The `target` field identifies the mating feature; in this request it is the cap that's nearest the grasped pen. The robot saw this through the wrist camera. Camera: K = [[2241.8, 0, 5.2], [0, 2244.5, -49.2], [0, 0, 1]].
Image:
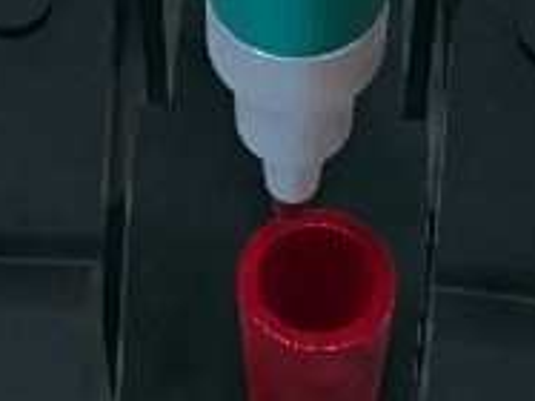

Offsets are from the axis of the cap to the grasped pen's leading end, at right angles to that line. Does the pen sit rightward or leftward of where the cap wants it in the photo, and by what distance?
Leftward, 3 mm
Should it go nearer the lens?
Yes
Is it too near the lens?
No
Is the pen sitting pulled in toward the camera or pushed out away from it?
Pushed out away from the camera, 2 mm.
